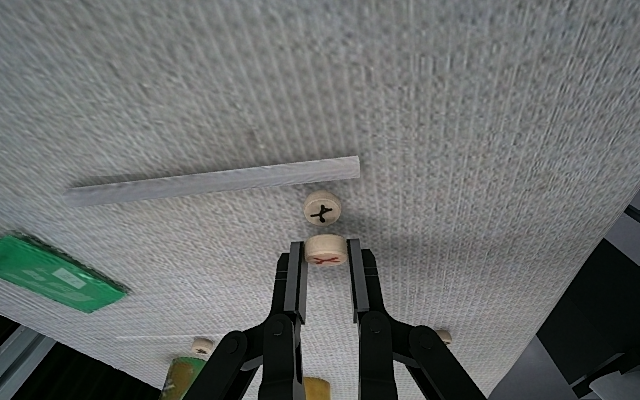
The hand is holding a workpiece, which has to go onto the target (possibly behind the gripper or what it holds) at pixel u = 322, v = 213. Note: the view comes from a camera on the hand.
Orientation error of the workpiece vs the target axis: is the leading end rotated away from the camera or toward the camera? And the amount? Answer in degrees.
20 deg toward
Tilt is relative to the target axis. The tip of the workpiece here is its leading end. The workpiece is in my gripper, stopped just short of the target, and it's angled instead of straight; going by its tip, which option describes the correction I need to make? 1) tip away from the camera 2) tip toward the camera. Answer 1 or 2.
1
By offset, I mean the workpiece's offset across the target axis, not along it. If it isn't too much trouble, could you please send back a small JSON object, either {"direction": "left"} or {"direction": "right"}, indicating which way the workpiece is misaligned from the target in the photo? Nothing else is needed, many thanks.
{"direction": "right"}
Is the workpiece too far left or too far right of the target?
right
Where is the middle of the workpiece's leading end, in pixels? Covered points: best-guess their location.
[325, 241]
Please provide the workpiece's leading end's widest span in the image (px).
41
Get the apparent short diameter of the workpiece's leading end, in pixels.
16
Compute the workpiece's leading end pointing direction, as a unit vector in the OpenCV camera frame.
[-0.02, -0.85, 0.53]
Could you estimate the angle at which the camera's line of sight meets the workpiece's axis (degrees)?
68
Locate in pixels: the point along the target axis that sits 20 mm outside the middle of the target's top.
[322, 236]
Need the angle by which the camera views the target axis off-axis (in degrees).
41
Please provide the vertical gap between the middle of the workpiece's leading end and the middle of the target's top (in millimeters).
23.9
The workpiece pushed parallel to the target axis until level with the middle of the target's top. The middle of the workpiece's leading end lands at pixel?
[325, 213]
